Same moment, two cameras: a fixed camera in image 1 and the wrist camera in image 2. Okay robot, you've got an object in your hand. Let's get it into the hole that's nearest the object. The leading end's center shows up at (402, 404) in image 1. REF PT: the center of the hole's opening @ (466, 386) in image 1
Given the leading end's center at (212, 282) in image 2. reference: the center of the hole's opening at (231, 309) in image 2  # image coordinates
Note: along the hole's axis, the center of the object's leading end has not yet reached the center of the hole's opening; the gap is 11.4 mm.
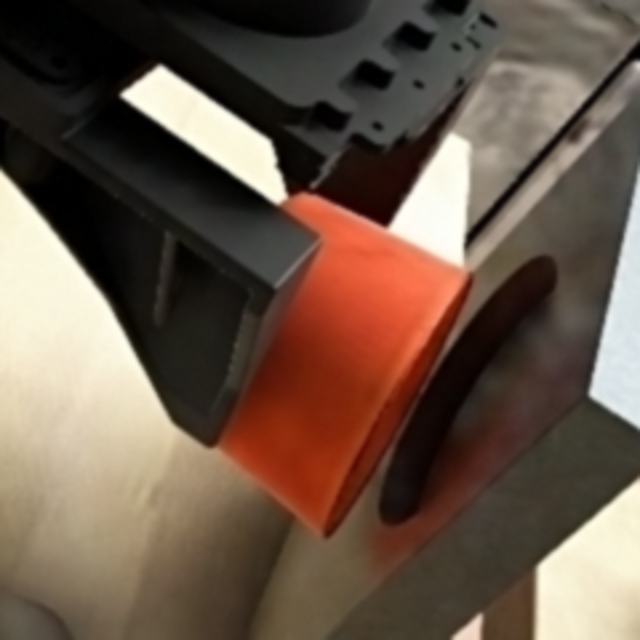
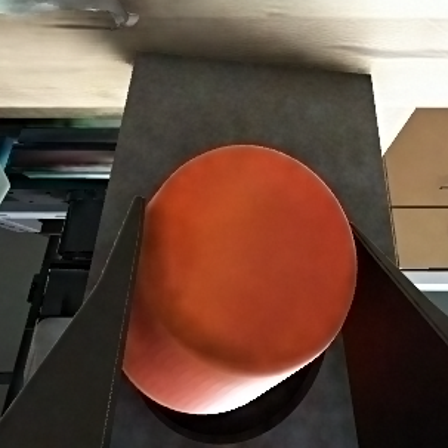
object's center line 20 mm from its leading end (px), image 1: (331, 364)
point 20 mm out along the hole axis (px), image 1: (399, 343)
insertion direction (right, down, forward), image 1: [0.82, 0.55, 0.16]
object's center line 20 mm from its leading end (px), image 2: (226, 263)
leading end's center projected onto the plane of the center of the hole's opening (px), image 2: (210, 283)
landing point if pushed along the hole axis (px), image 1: (440, 428)
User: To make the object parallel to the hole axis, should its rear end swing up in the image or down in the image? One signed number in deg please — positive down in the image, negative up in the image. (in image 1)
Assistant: -3
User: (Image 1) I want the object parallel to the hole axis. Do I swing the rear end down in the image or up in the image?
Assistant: up
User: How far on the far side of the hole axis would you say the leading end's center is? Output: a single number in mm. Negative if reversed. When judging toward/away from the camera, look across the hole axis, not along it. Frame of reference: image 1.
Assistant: -0.3
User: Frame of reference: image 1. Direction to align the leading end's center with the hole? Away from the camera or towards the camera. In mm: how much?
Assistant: 0.3 mm away
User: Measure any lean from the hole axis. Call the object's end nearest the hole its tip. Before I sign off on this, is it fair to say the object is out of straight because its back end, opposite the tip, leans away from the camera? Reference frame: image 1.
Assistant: Yes
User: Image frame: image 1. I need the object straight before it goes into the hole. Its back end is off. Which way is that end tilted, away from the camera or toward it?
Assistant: Away from the camera.
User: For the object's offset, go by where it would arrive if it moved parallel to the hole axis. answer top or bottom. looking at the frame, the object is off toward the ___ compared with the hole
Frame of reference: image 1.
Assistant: bottom
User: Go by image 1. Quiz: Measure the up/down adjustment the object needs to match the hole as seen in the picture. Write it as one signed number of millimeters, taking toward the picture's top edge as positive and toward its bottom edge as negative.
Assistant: +12.0 mm
